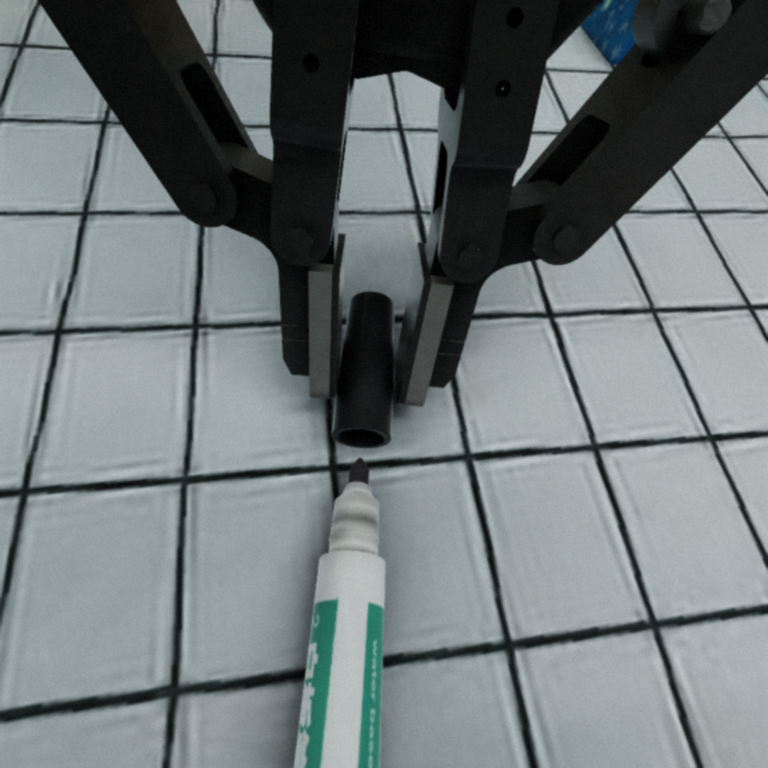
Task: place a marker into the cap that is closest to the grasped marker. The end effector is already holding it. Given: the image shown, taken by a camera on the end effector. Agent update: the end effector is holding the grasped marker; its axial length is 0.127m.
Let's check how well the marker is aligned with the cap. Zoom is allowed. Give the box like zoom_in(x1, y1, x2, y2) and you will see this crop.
zoom_in(270, 370, 480, 580)
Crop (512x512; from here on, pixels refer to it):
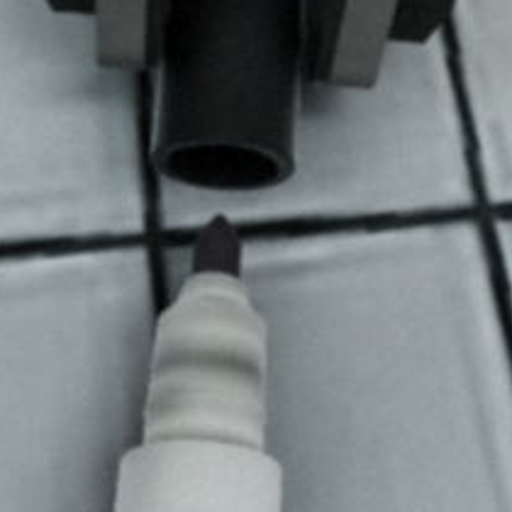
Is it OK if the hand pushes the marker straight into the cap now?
No. Tilt the marker's rear end 10° to the far side, pivoting on its leading end. Then push it straight in.
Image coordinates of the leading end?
(220, 216)
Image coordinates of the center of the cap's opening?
(222, 166)
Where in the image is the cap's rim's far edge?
(221, 186)
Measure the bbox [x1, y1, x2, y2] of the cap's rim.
[166, 144, 279, 186]
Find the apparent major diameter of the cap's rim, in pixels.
113 px
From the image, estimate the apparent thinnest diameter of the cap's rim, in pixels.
41 px
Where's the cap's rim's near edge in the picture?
(224, 145)
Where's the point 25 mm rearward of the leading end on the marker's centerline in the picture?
(202, 455)
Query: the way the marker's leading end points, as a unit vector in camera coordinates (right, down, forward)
[0.04, -0.79, 0.61]
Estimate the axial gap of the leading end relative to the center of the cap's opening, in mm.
6 mm
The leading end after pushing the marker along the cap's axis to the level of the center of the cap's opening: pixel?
(223, 167)
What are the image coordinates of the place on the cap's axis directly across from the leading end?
(218, 215)
